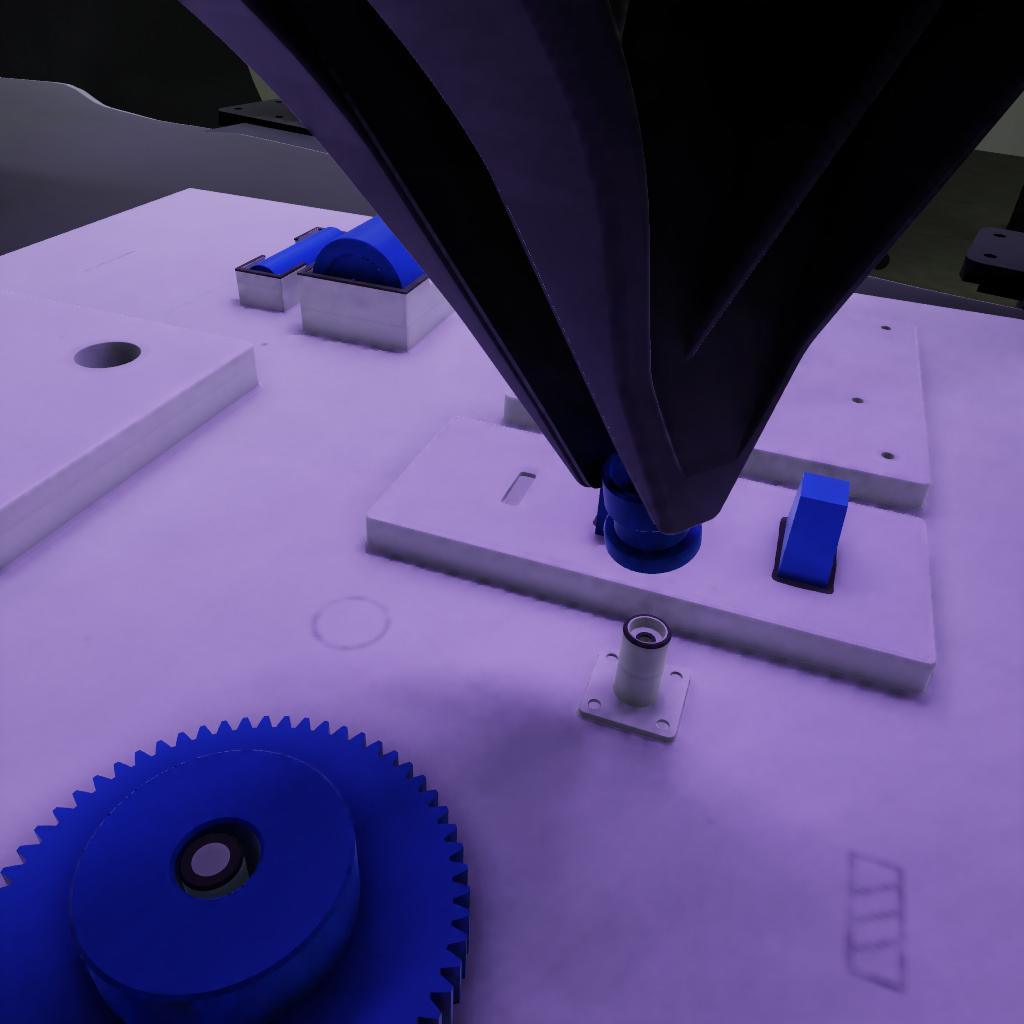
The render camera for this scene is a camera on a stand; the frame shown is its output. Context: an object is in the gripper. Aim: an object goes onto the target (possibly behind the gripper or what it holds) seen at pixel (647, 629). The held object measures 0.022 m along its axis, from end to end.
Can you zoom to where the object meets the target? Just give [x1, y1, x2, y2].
[540, 490, 760, 710]
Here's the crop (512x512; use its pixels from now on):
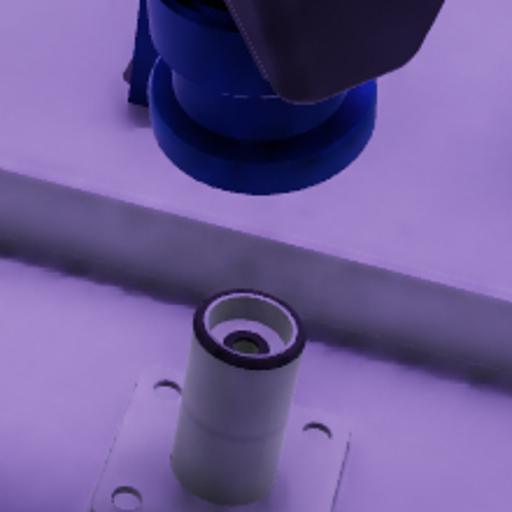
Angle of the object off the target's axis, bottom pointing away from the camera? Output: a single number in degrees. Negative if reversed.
13
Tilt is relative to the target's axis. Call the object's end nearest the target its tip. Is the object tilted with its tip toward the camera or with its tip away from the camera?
It's tilted 13° with its tip away from the camera.
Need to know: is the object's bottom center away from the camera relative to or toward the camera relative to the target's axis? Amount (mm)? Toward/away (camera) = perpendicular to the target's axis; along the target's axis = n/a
3.1 mm toward
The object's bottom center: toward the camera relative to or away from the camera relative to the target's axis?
Toward
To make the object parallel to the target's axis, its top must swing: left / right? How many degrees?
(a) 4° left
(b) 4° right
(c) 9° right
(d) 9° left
c
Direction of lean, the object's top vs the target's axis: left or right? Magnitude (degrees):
9° left
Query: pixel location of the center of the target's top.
(250, 324)
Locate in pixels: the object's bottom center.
(262, 115)
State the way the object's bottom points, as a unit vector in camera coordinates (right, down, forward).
[0.15, 0.69, 0.70]
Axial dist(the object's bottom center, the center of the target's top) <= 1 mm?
No
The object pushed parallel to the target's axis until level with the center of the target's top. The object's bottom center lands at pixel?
(221, 348)
